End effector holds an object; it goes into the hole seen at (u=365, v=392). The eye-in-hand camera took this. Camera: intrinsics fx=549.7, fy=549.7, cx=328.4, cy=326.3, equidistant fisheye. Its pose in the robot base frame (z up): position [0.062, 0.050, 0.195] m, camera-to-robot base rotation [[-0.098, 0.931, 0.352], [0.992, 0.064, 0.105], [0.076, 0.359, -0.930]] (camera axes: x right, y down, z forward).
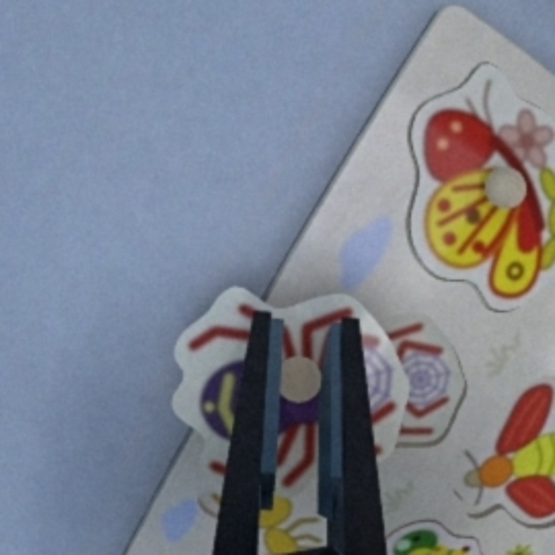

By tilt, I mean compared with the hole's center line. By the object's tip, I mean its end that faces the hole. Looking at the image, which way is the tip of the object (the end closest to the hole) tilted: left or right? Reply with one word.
left
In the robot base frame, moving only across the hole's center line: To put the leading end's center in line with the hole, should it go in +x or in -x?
+x
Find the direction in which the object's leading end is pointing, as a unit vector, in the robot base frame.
[0.39, 0.01, -0.92]
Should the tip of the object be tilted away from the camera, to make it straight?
No
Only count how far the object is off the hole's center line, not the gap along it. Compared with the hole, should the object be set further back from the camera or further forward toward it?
Further back
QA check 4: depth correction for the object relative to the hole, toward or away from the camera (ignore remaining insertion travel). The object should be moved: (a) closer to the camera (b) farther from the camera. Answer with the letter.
b
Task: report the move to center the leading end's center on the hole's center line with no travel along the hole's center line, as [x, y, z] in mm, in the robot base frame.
[8.4, 25.7, 0.0]
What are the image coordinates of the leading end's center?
(288, 390)
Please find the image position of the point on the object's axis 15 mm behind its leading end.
(290, 395)
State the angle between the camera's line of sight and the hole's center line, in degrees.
29°
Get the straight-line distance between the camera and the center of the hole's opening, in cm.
17.9 cm
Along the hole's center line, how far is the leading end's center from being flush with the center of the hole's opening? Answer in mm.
18.0 mm
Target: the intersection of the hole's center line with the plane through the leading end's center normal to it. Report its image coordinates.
(373, 420)
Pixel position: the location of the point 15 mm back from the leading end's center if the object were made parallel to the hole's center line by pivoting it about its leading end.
(289, 417)
